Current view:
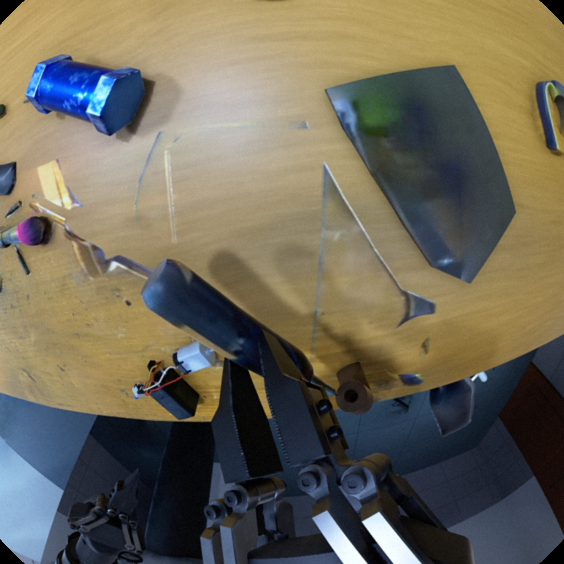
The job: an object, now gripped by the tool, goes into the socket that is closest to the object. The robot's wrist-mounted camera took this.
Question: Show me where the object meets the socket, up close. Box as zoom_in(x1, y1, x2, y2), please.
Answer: zoom_in(290, 360, 390, 460)
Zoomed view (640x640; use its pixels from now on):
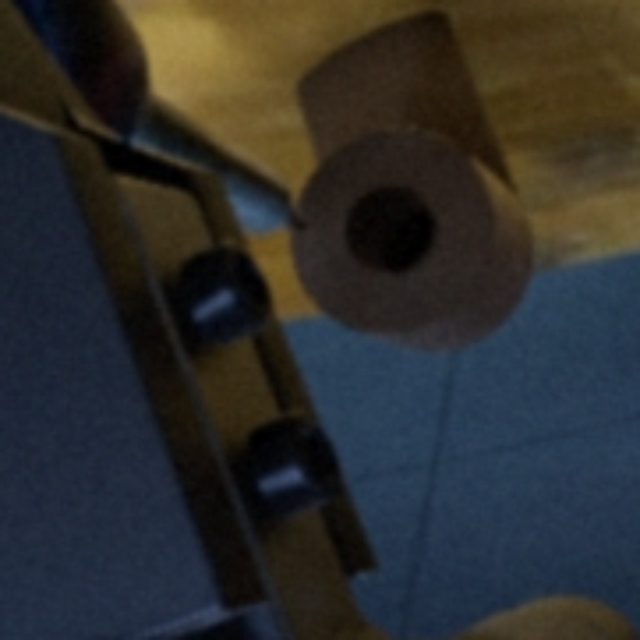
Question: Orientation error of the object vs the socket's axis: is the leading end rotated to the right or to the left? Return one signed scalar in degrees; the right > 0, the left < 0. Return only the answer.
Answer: 9
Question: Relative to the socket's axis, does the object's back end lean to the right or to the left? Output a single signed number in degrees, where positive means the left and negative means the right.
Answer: 9
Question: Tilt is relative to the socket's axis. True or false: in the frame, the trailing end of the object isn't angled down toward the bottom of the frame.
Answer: True
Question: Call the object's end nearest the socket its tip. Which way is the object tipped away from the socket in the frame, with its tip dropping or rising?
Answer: dropping
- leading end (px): (303, 226)
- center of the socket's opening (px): (389, 229)
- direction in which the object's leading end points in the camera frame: [0.62, 0.57, 0.54]
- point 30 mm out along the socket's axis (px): (293, 173)
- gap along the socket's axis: 2 mm
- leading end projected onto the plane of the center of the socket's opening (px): (311, 230)
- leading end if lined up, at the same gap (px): (382, 225)
